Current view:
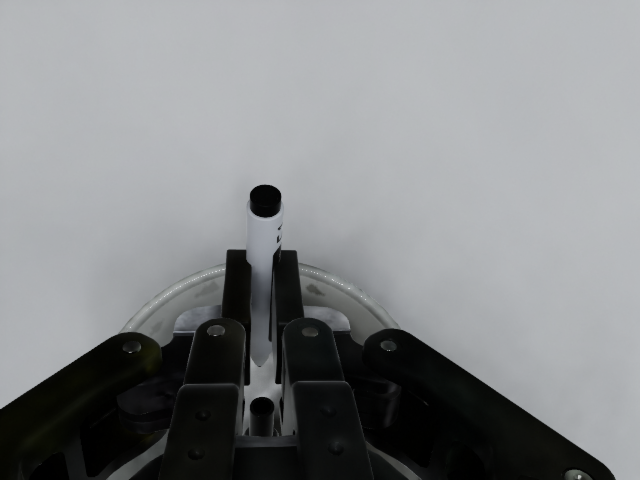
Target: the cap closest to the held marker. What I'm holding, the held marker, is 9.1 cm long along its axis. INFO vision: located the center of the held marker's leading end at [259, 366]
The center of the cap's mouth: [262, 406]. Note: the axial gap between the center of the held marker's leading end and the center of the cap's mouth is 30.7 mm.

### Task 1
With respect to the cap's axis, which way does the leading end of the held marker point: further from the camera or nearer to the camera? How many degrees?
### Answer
Further, 12 degrees
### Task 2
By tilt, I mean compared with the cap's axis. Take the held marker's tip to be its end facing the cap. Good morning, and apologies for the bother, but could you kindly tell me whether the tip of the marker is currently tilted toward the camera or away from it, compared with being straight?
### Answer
Away
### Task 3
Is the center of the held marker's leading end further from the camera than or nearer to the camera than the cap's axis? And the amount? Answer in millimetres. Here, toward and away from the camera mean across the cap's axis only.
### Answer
Nearer, 5.0 mm
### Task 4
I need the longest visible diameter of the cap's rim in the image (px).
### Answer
18 px
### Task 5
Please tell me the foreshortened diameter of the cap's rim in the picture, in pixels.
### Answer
15 px
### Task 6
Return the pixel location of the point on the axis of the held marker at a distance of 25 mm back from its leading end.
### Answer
[260, 330]
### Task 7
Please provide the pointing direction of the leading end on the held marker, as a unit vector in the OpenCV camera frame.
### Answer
[-0.09, 0.64, 0.76]
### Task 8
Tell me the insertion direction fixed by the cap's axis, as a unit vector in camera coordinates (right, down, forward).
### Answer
[-0.08, 0.79, 0.61]
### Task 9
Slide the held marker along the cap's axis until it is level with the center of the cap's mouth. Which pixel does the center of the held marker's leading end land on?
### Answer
[257, 417]
